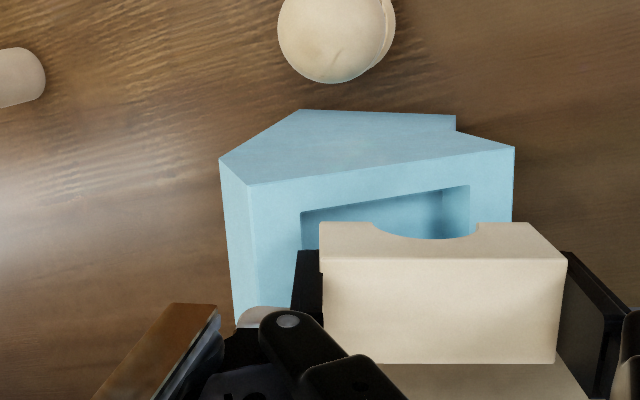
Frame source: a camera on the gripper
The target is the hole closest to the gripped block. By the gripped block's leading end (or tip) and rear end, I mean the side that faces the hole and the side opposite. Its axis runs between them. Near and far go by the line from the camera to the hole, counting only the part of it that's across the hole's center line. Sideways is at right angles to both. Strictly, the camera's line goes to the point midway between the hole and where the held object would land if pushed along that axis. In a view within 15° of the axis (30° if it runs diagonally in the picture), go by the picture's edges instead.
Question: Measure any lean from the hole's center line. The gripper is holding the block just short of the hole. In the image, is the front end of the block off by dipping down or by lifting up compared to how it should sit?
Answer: up
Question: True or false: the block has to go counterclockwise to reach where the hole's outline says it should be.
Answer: True.
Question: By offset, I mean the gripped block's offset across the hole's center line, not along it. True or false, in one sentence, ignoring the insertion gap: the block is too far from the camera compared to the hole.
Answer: False, it is not too far from the camera.
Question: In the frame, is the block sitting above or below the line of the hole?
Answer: Below
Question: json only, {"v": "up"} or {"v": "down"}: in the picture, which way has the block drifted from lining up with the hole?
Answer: {"v": "down"}
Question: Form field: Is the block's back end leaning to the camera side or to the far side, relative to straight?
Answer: The back end leans 16° to the camera side.
